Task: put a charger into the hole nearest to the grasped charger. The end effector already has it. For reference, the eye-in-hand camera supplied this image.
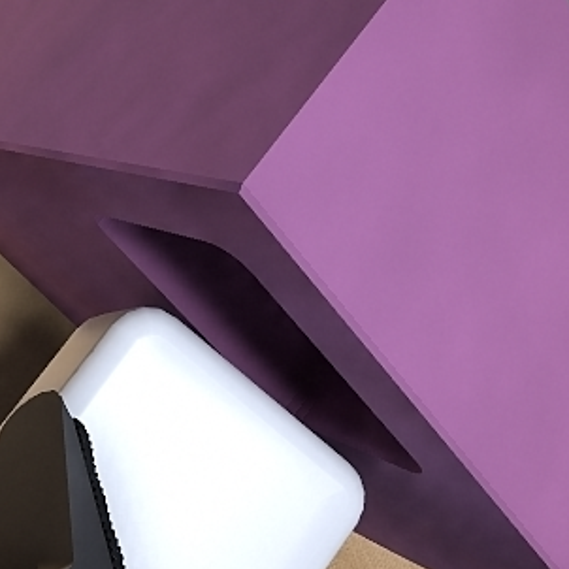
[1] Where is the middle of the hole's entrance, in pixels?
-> x=259, y=346

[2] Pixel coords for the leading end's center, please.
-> x=237, y=387

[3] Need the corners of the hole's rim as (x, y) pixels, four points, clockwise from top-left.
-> x=83, y=210, x=229, y=247, x=433, y=481, x=280, y=416

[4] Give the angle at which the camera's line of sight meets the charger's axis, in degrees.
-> 78

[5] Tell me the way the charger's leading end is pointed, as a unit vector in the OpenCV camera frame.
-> [0.59, -0.78, 0.21]

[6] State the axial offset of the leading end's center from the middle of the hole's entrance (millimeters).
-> 2

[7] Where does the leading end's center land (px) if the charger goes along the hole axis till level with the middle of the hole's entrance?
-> x=247, y=375

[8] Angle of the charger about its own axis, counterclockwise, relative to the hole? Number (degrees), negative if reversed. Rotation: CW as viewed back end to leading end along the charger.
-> +22

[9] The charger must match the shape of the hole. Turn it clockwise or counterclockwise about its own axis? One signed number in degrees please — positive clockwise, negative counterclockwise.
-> +22

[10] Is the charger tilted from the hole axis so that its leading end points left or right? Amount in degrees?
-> 0°

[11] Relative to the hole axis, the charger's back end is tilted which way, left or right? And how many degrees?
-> 0°

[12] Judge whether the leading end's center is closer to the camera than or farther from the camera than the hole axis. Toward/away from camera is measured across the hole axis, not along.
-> Farther

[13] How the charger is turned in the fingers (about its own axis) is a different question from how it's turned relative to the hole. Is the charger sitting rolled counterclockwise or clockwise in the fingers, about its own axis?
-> Counterclockwise

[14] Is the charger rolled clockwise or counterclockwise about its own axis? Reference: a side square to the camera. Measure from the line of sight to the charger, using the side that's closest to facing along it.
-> Clockwise

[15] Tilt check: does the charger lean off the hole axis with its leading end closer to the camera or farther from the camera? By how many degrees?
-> 0°
